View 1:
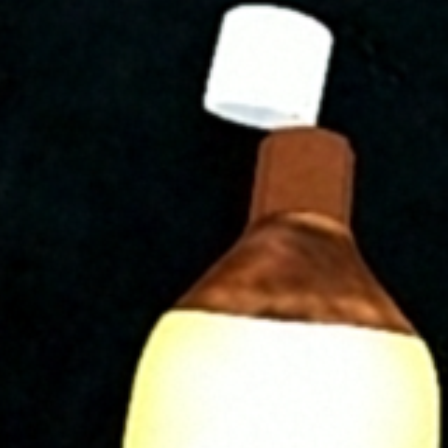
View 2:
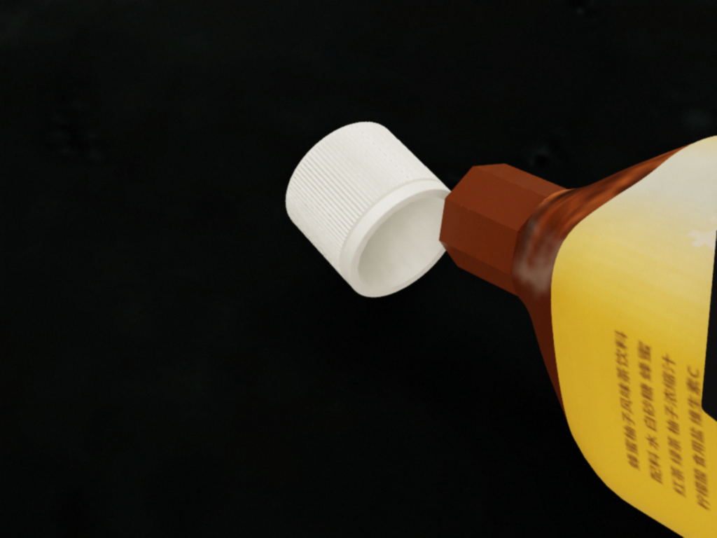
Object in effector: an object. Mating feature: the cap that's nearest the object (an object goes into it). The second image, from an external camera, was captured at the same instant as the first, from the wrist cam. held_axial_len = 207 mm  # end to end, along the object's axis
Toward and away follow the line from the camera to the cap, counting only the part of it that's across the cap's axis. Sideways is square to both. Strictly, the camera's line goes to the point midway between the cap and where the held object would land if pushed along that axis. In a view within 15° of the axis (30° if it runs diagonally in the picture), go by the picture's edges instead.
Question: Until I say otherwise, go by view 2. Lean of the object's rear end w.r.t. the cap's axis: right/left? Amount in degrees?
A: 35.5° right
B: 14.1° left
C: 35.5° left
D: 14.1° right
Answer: D
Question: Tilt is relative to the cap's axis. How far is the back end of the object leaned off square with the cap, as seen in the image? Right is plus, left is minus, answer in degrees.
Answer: 14.1°
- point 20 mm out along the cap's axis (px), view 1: (242, 192)
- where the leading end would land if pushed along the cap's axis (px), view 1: (312, 122)
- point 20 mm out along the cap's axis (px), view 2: (463, 304)
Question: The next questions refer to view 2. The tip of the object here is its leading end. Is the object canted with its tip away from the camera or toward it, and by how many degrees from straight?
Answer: Tip away from the camera, 15.1°
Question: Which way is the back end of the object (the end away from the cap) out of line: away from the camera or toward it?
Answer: Toward it
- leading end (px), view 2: (481, 215)
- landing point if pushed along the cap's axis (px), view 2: (460, 194)
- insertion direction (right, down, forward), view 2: [-0.58, -0.62, 0.53]
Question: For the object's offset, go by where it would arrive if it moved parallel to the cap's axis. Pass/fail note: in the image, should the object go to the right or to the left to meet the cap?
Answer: To the left
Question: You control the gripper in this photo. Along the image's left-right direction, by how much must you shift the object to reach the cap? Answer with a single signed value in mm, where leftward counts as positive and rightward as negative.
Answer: +15 mm
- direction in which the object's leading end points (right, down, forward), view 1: [0.07, -0.90, 0.43]
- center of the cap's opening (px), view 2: (405, 244)
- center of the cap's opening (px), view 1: (258, 116)
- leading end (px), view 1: (307, 149)
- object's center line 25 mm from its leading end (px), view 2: (565, 253)
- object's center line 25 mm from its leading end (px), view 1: (297, 243)
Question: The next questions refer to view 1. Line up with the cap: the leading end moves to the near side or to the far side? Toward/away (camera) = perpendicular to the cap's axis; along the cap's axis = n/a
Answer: far side
